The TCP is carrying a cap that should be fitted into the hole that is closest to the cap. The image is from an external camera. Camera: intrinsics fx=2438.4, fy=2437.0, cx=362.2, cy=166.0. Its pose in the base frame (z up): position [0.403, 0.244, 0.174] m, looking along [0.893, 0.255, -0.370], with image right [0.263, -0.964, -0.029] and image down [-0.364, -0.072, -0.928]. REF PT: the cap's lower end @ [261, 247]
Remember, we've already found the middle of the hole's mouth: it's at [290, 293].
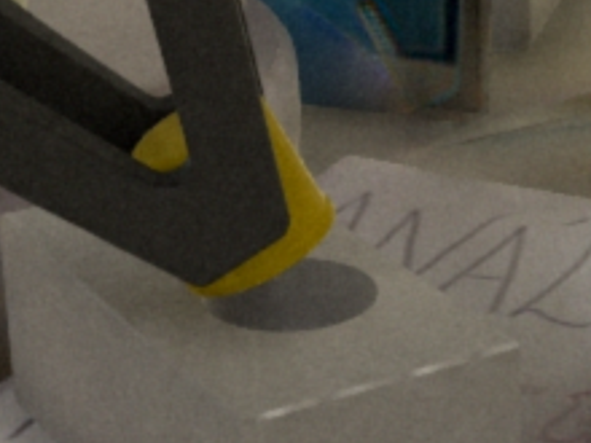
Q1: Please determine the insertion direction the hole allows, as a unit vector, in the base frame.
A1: [0.00, 0.00, -1.00]

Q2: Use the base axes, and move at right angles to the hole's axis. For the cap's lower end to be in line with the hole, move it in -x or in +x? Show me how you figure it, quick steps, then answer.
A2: Move right ≈ 3.5 mm, along [0.31, -0.95, 0.00]
Move away from the camera ≈ 0.8 mm, along [0.95, 0.31, 0.00]
x: 3.5 × 0.31 + 0.8 × 0.95 = 1.8 mm
Final answer: +x

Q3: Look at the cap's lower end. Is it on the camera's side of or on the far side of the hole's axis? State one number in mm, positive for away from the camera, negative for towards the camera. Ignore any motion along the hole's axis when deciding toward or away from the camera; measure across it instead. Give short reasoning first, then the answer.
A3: Lower end at [261, 247], hole at [290, 293]
Gap along the axis ≈ 7.2 mm
Pushed straight in, it lands at [263, 297]
Its miss has a component of 2.6 px towards the camera
Scale that way ≈ 3.18 px/mm
Offset = 2.6 / 3.18 = 0.8 mm
Final answer: -0.8

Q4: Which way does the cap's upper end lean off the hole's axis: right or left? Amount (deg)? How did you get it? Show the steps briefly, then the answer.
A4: Lower end at [261, 247]
10 mm back along its center line: [225, 184]
If it were straight, that would be at [257, 175]
The difference has a component of 32.2 px left
At about 7.79 px/mm, that's 32.2 / 7.79 = 4.1 mm
Its upper end leans asin(4.1 / 10) = 24° that way, so its lower end points right
Final answer: left, 24°

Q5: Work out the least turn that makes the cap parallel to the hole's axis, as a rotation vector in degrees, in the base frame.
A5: [23, 9, 0]

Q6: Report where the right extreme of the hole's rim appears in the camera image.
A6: [378, 289]

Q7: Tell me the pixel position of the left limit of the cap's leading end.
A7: [186, 282]

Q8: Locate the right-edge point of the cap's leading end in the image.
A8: [336, 212]

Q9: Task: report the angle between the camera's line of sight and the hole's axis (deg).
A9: 65°

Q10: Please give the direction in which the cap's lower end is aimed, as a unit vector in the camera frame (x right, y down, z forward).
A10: [0.44, 0.82, 0.37]
